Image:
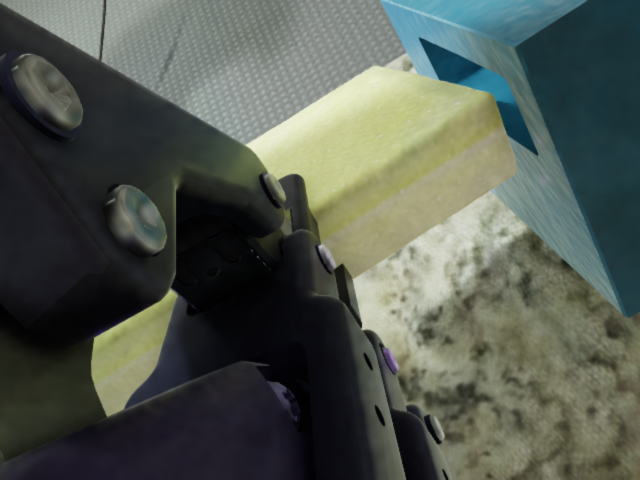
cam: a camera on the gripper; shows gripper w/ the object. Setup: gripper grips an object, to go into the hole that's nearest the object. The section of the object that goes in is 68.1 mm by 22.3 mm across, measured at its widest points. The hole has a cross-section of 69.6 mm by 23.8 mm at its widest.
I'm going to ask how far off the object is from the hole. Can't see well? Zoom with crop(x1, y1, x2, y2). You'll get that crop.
crop(270, 0, 640, 370)
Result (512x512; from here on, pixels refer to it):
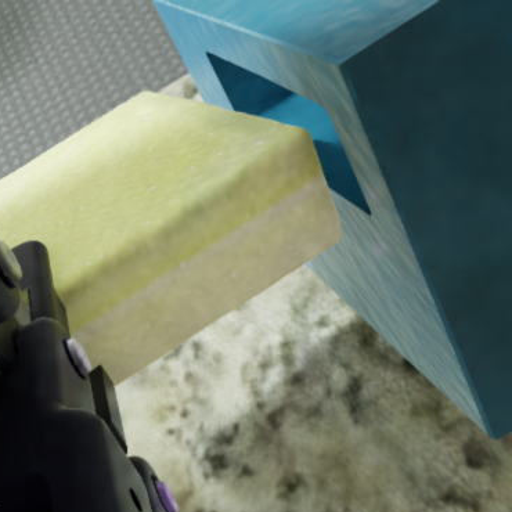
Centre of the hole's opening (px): [275, 120]
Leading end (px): [234, 148]
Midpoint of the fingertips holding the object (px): [27, 320]
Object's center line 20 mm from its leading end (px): [152, 199]
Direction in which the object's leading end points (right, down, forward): [0.84, -0.53, 0.07]
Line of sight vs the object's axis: 69.2°
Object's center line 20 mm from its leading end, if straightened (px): [150, 201]
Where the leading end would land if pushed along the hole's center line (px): [286, 115]
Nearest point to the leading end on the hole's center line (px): [226, 151]
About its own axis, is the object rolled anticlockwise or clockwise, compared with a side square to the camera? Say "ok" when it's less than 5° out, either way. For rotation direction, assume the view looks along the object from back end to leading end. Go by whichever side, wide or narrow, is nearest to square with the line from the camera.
Clockwise
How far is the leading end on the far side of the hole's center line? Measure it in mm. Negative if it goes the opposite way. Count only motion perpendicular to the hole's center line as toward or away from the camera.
-10.3
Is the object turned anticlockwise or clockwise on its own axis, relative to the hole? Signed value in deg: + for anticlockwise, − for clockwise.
-0.6
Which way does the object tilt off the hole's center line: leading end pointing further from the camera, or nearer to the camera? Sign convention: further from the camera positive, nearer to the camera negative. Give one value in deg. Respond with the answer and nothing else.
11.5
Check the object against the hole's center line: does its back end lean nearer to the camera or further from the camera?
Nearer
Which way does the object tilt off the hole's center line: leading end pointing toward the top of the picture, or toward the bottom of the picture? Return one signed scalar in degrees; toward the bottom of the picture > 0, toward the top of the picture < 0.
0.4
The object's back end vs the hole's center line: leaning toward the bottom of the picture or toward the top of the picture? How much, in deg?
Up, 0.4°
